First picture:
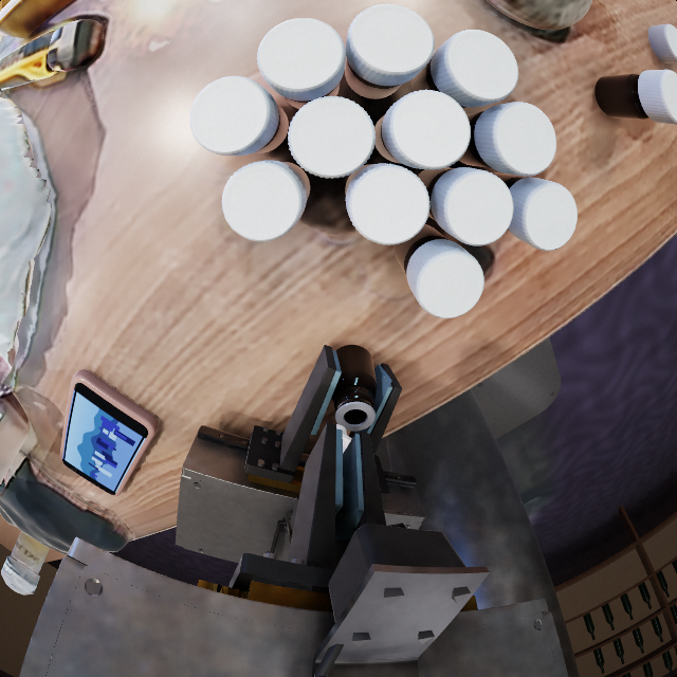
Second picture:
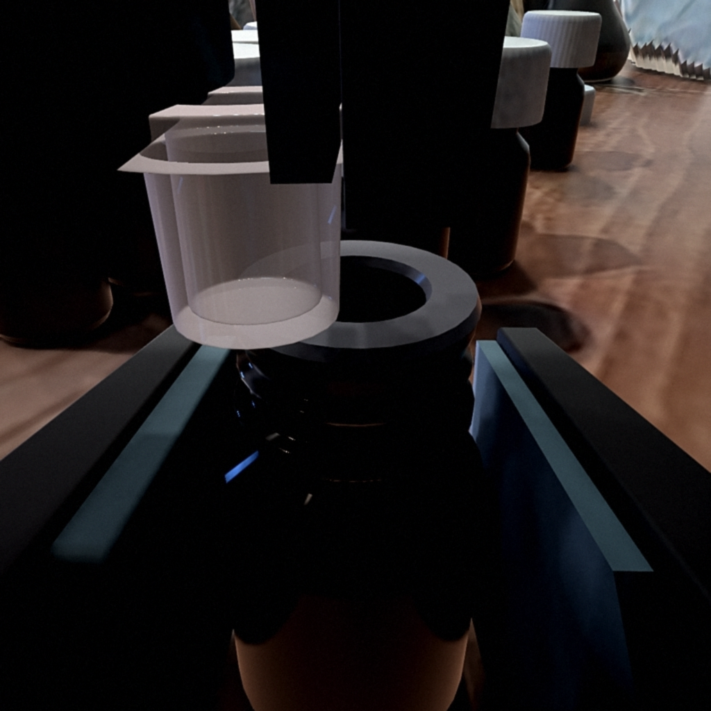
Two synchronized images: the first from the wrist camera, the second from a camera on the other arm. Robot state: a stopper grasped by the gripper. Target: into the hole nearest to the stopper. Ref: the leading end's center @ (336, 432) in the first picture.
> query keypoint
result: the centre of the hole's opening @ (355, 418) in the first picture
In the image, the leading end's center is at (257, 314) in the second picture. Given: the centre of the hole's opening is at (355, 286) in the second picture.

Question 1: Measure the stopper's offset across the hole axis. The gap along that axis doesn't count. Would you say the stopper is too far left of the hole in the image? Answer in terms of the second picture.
Yes
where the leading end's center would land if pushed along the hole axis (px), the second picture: (260, 350)
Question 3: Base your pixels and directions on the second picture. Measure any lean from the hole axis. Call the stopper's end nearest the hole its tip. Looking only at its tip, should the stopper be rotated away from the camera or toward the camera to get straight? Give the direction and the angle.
Away from the camera, 5°
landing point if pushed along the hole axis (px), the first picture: (336, 428)
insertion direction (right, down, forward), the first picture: [-0.02, -0.52, 0.85]
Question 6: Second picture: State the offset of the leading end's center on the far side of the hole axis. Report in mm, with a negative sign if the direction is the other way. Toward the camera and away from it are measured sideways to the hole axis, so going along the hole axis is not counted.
-9.2
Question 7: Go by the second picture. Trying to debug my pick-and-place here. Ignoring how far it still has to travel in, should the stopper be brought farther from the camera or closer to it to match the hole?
Farther
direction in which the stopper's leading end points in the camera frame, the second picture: [0.02, 0.89, 0.45]
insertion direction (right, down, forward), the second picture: [-0.01, 0.85, 0.53]
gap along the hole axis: 2.6 mm
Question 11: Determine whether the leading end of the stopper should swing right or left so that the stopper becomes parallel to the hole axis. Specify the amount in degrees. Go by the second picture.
left, 1°
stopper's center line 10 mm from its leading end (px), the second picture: (242, 144)
